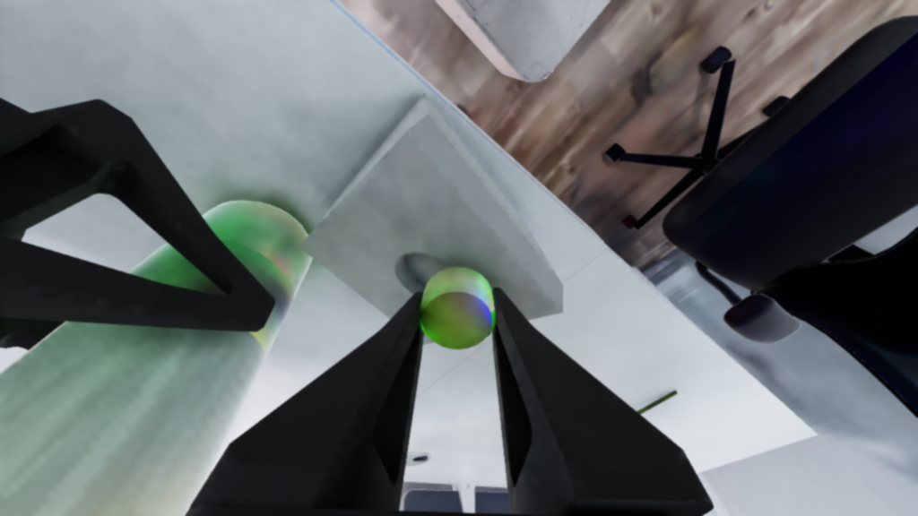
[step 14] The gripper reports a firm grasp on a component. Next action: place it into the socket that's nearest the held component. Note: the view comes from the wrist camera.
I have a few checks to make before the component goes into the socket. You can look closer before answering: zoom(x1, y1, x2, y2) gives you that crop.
zoom(290, 150, 560, 420)
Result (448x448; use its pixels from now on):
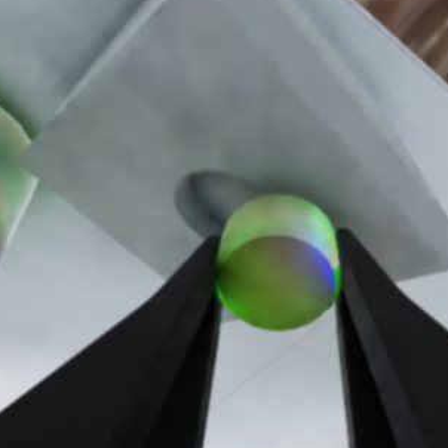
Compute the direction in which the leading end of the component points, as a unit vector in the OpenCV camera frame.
[0.02, -0.40, 0.91]
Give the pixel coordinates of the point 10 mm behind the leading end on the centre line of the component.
(277, 267)
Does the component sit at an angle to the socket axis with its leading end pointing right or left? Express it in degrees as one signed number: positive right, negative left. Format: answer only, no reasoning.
-7.5
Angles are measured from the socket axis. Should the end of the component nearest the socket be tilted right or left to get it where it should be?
right
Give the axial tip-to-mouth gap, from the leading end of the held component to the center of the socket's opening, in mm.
10
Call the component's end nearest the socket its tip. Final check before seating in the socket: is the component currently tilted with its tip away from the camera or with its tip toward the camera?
It is tilted with its tip 23.2° away from the camera.
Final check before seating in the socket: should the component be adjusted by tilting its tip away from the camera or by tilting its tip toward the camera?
It should be adjusted by tilting its tip 23.2° toward the camera.
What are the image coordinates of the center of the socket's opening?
(228, 214)
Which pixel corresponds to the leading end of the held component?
(278, 245)
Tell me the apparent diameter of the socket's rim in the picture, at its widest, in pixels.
118
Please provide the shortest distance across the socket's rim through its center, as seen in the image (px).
73
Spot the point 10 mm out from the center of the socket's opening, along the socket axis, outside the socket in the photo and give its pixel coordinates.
(215, 240)
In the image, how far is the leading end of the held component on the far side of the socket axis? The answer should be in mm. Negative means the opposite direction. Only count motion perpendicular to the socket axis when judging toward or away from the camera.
-9
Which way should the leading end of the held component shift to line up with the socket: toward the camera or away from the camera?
away
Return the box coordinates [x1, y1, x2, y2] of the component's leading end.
[222, 194, 336, 292]
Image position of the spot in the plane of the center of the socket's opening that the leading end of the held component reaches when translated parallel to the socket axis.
(288, 219)
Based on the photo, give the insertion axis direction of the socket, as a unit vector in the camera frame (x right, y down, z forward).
[0.28, -0.66, 0.70]
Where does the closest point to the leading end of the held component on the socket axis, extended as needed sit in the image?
(216, 238)
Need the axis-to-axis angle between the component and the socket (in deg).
24.3
